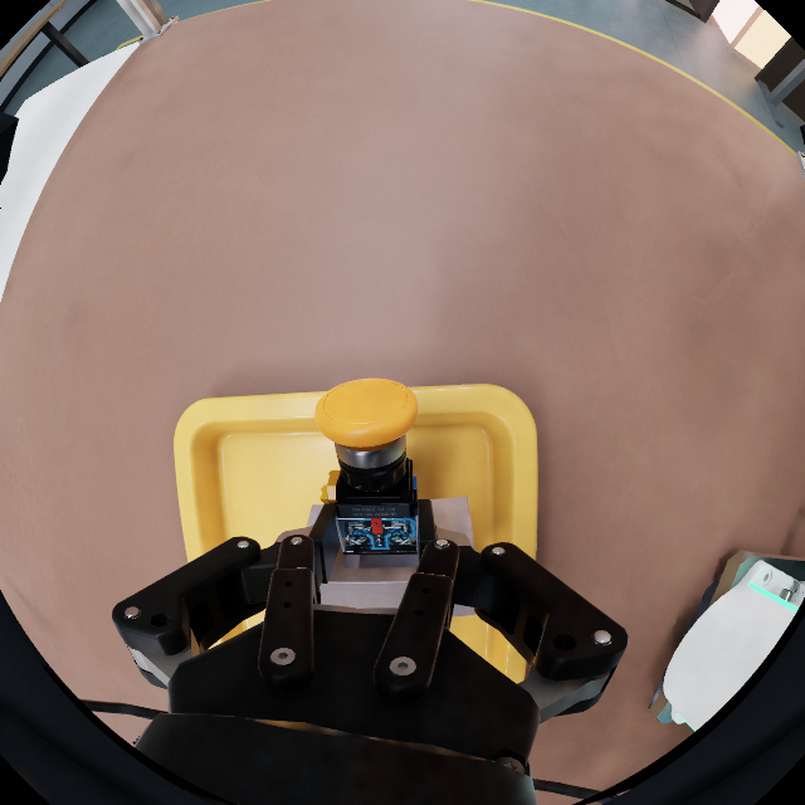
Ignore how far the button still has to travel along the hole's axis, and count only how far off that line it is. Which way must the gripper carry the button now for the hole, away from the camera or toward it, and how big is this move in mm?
Away from the camera, 4.5 mm.
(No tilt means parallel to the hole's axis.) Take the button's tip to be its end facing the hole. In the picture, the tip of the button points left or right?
left
